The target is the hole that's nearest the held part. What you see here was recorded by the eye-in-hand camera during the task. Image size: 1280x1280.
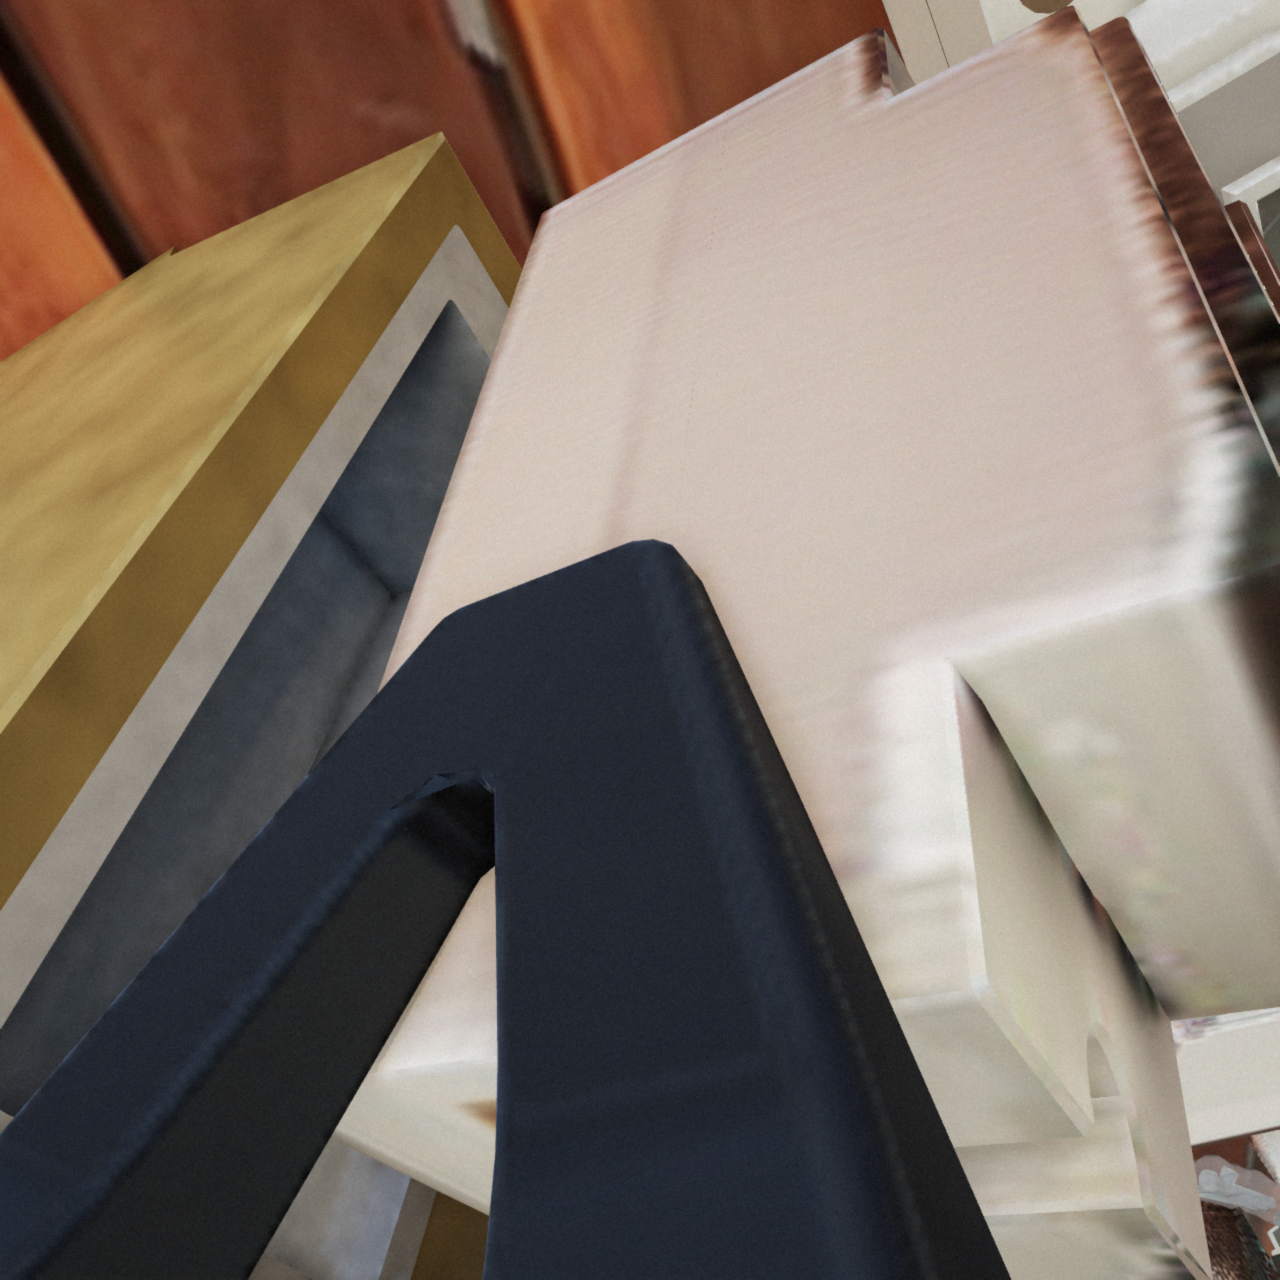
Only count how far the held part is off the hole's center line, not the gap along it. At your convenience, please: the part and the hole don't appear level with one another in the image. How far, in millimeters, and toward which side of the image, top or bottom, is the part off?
Toward the top, 3 mm
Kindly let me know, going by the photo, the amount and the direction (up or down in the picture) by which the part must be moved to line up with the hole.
Down, 3 mm
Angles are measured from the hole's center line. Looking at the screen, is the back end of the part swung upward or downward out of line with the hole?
upward
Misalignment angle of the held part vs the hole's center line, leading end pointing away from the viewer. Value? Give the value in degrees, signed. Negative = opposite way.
1
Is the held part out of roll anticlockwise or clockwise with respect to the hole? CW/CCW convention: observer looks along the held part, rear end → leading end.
Anticlockwise
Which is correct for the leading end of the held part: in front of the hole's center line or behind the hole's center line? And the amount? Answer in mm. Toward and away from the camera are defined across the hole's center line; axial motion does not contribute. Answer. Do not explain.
2 mm in front
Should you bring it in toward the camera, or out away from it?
Out away from it
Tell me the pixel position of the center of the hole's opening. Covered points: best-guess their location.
[416, 726]
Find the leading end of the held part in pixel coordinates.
[591, 662]
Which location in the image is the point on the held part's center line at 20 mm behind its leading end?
[830, 580]
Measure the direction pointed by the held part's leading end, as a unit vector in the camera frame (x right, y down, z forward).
[-0.83, 0.29, 0.47]
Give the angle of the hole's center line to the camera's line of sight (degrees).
51
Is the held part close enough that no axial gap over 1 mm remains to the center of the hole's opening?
No
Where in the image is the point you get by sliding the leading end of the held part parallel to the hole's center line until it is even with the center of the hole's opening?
[396, 695]
